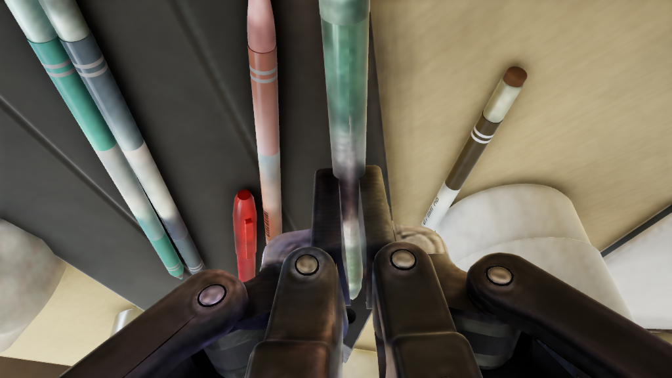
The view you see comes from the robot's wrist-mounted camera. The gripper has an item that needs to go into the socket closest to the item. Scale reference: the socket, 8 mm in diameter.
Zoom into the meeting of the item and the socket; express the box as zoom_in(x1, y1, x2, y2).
zoom_in(290, 250, 390, 350)
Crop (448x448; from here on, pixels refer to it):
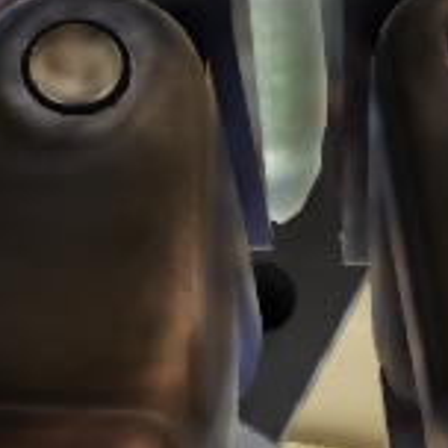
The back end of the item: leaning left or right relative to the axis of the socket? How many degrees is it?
Left, 7°
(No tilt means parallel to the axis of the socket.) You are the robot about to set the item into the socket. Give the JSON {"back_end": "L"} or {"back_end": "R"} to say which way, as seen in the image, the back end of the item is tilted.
{"back_end": "L"}
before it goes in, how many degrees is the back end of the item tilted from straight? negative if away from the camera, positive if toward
+3°
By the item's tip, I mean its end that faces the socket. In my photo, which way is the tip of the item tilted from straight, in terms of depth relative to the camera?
Away from the camera
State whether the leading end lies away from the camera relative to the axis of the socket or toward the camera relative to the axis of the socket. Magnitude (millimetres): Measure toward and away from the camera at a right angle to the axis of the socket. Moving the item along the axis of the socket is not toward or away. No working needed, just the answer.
Away, 2.6 mm
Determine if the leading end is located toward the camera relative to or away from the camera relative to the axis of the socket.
Away
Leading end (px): [280, 216]
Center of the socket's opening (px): [262, 295]
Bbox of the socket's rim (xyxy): [227, 261, 296, 330]
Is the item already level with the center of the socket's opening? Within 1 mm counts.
No
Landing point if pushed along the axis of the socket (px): [263, 272]
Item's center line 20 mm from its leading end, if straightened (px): [303, 141]
